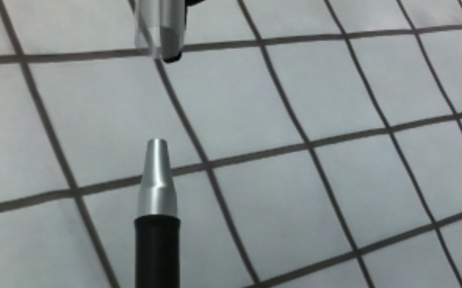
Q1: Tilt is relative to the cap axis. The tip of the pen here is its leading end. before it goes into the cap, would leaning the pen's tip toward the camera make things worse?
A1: yes
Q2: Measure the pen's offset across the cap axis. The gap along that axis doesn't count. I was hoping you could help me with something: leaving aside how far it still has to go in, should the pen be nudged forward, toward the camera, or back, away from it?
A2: forward
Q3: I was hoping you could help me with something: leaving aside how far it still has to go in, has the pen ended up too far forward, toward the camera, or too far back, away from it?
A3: back
